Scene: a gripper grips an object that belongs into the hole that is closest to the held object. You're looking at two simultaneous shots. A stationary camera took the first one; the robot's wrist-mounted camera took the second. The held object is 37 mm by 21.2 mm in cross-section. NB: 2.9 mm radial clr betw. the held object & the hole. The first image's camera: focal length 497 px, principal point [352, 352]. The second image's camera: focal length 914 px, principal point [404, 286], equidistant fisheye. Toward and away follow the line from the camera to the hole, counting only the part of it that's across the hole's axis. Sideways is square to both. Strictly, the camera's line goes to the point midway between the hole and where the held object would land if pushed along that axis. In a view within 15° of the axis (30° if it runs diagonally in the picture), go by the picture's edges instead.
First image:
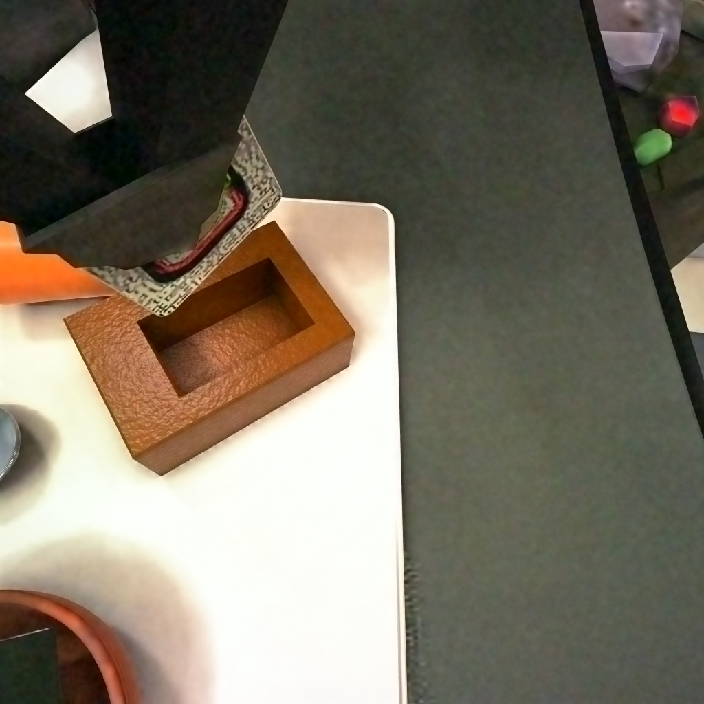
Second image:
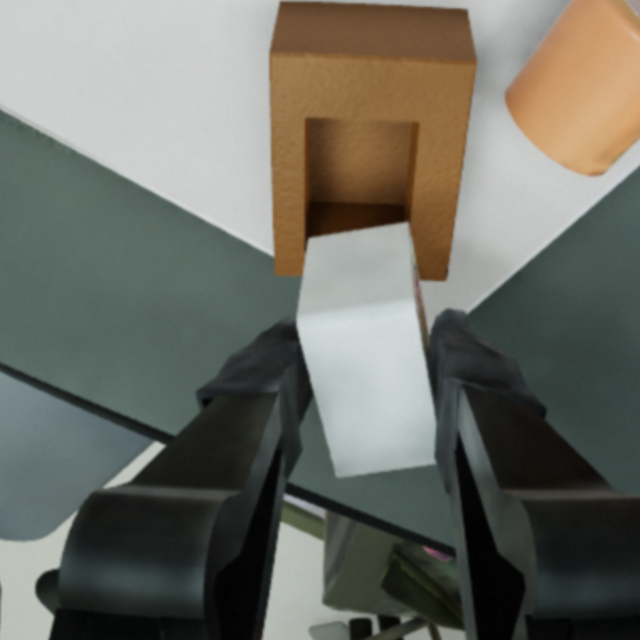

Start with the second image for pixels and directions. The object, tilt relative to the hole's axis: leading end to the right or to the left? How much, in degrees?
right, 0.1°
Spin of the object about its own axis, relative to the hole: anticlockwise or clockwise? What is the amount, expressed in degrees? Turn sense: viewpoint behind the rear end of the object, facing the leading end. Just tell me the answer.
anticlockwise, 13.0°
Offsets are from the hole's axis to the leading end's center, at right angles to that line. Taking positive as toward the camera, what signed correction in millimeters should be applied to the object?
+1 mm
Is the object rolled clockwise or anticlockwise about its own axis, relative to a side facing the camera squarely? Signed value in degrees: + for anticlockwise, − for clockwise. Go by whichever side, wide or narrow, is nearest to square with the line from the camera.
10.1
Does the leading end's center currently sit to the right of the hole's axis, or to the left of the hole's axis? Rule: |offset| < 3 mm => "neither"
right
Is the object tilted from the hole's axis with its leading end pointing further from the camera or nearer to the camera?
further
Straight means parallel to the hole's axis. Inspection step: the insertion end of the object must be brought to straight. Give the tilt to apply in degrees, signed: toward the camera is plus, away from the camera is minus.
15.7°
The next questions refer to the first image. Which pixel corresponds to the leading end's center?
[195, 230]
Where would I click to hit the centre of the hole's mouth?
[227, 322]
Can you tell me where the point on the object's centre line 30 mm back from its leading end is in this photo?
[112, 141]
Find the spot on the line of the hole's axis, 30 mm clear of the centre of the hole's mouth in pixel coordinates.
[207, 264]
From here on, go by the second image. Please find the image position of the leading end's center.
[373, 301]
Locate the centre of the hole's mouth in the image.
[358, 191]
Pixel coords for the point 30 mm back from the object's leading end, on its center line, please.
[374, 378]
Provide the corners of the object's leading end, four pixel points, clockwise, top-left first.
[308, 234], [408, 218], [434, 362], [342, 376]
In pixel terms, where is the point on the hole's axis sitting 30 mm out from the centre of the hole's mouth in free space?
[356, 274]
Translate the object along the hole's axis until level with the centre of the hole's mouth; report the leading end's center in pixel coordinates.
[374, 193]
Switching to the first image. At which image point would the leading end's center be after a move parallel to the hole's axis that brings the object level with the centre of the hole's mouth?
[222, 311]
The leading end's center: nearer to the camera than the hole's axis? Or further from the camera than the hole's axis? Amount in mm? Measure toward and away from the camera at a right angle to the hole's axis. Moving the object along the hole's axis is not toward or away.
further, 4 mm
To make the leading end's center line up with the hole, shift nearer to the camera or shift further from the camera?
nearer
